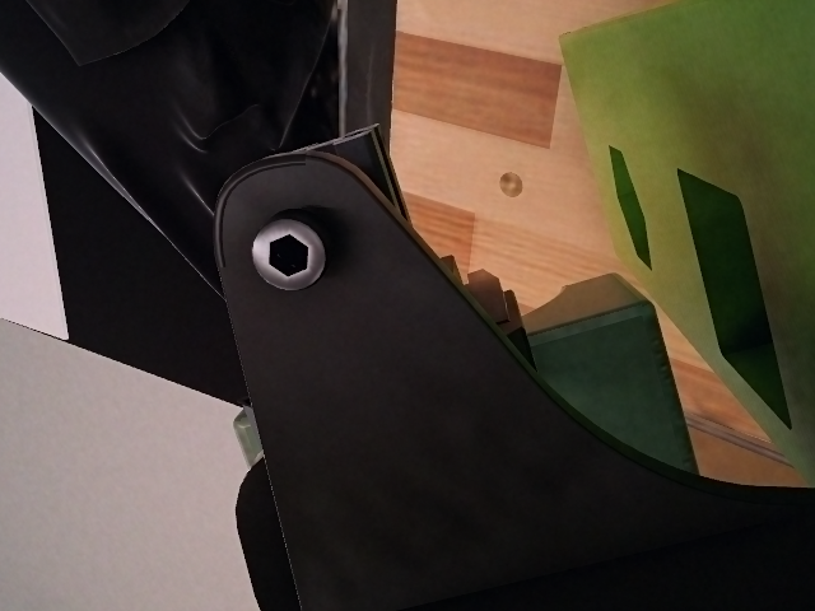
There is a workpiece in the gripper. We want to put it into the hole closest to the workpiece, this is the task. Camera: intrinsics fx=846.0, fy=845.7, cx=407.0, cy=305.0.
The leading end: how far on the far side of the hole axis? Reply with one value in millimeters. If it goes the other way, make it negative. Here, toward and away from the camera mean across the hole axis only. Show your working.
Leading end at (661, 374), hole at (729, 288)
Gap along the axis ≈ 13.6 mm
Pushed straight in, it lands at (751, 349)
Its miss has a component of 1.9 px towards the camera
Scale that way ≈ 1.53 px/mm
Offset = 1.9 / 1.53 = 1.2 mm
Final answer: -1.2

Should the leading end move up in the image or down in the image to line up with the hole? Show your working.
Leading end at (661, 374), hole at (729, 288)
Gap along the axis ≈ 13.6 mm
Pushed straight in, it lands at (751, 349)
Its miss has a component of 65.5 px down in the image
Scale that way ≈ 6.67 px/mm
Offset = 65.5 / 6.67 = 9.8 mm
Final answer: Up

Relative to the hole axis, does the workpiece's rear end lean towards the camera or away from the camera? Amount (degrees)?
0°

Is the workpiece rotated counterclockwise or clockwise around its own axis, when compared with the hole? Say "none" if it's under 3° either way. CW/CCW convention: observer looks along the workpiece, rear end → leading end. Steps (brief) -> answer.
Across its leading end, its midline runs from (636, 282) to (685, 464)
Matched to the hole, that would run from (637, 284) to (683, 460)
So it's rolled about 5° counterclockwise
Final answer: Counterclockwise

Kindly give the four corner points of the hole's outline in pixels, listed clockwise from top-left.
(675, 167), (740, 197), (793, 434), (720, 354)

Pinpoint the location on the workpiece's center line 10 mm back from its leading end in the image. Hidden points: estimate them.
(596, 392)

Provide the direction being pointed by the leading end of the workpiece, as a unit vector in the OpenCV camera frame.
[0.95, -0.28, -0.14]
